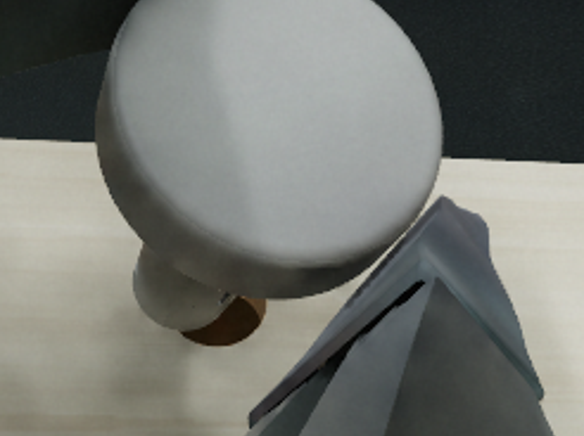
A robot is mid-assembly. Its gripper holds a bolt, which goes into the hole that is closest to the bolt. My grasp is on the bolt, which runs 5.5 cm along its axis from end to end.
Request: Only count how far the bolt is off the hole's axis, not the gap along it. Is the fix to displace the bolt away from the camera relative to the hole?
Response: Yes

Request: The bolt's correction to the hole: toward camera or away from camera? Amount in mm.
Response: Away from camera, 2.5 mm.

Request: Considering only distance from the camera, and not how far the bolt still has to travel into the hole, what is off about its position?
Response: It is too close to the camera

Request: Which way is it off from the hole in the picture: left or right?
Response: Left

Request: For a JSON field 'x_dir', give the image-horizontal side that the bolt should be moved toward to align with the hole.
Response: right

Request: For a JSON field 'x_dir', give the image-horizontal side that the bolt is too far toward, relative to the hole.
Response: left

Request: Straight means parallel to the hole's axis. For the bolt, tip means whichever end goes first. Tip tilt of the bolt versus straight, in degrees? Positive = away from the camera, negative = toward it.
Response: +8°

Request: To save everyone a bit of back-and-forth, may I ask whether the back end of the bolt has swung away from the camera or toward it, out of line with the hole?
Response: Toward

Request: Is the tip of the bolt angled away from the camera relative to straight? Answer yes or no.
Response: yes

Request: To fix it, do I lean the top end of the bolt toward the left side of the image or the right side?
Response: Left side

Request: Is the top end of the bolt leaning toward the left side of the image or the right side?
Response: Right side
